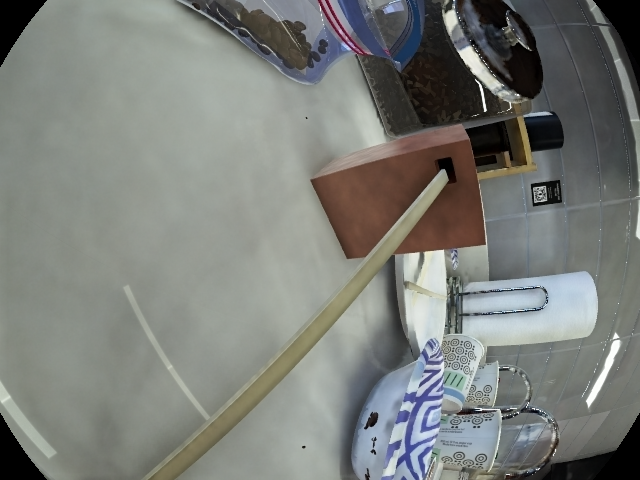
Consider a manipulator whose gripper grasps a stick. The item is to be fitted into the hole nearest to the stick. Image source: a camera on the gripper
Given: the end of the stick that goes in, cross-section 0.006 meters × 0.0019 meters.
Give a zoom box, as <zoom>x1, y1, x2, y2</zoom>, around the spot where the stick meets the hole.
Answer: <zoom>400, 110, 500, 210</zoom>
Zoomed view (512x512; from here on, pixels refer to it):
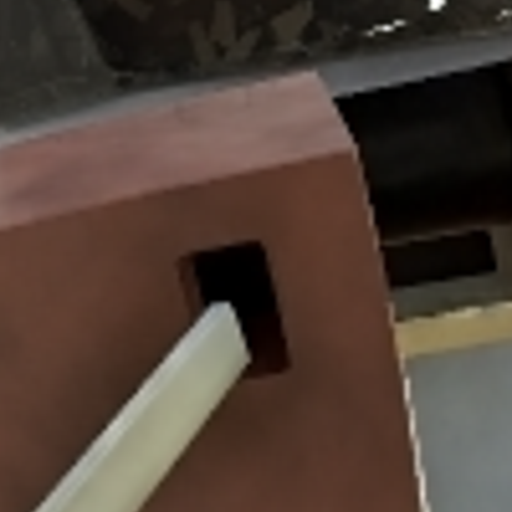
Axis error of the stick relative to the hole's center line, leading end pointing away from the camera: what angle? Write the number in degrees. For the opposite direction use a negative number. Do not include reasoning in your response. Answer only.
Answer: -8
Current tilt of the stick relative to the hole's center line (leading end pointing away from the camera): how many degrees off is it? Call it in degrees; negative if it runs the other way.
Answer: -8
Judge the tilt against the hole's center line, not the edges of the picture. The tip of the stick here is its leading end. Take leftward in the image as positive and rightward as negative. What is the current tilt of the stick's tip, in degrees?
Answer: -19°
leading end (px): (230, 332)
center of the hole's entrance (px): (234, 314)
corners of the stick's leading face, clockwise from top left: (208, 304), (229, 301), (251, 360), (230, 363)
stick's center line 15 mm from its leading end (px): (166, 427)
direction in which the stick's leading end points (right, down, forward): [0.64, -0.62, 0.44]
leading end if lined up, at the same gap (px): (235, 327)
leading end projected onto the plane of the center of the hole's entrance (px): (230, 319)
